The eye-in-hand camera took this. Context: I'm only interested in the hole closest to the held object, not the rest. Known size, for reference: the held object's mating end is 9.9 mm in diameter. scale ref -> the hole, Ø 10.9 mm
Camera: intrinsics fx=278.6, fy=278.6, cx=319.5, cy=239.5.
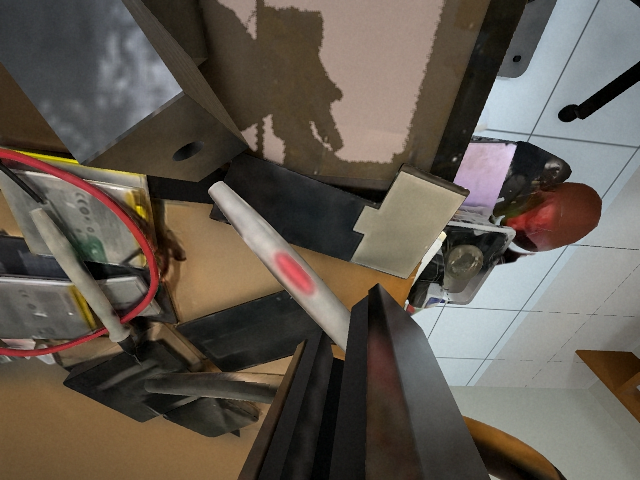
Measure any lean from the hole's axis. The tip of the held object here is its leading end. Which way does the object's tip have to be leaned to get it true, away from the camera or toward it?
Toward
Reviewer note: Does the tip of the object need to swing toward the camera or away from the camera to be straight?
The tip needs to swing 9° toward the camera.
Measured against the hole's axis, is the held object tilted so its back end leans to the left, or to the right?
right
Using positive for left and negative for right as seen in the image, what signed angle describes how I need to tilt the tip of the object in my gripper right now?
-7°
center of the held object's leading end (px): x=215, y=187
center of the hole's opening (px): x=188, y=151
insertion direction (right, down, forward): [-0.55, -0.83, -0.14]
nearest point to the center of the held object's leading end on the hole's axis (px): x=214, y=188
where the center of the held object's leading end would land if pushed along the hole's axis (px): x=189, y=150
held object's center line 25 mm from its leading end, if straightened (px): x=259, y=250
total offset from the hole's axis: 0 mm
